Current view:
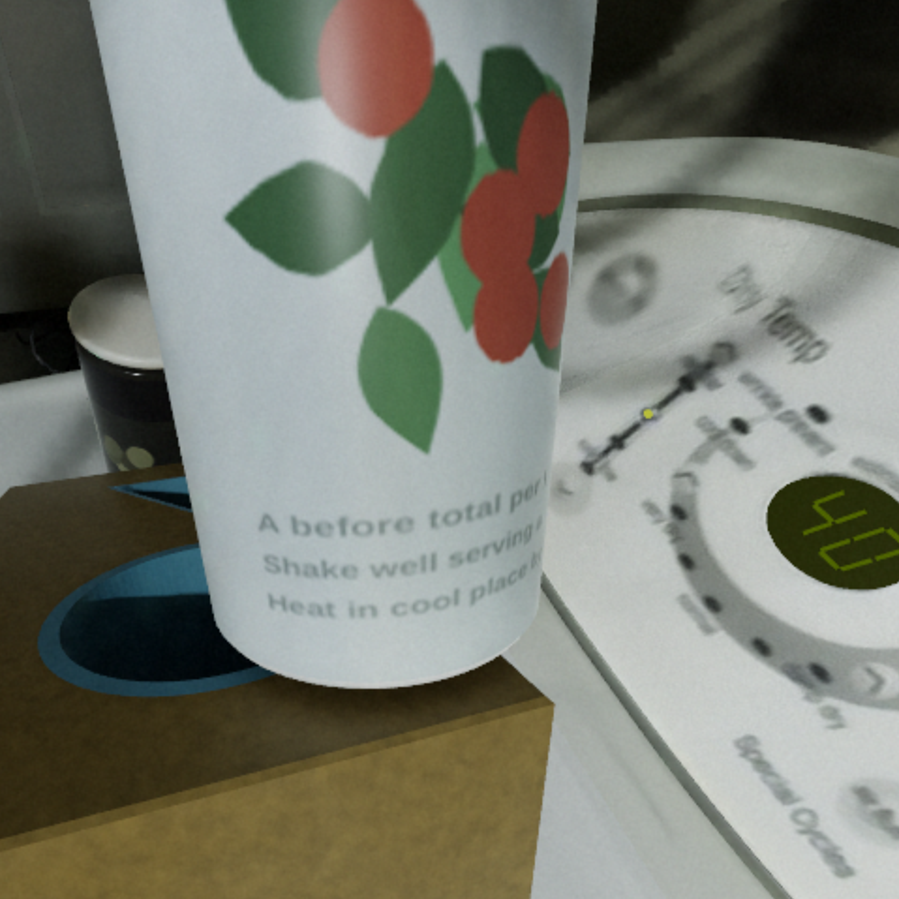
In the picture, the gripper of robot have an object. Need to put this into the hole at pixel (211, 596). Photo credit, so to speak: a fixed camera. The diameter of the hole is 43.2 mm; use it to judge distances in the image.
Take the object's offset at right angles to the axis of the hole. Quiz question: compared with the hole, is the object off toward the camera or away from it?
Toward it
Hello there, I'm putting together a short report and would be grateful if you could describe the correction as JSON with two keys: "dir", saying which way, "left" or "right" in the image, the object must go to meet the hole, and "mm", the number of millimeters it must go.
{"dir": "left", "mm": 22.2}
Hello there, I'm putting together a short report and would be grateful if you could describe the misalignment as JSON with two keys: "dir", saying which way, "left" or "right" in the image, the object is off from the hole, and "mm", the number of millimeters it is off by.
{"dir": "right", "mm": 22.2}
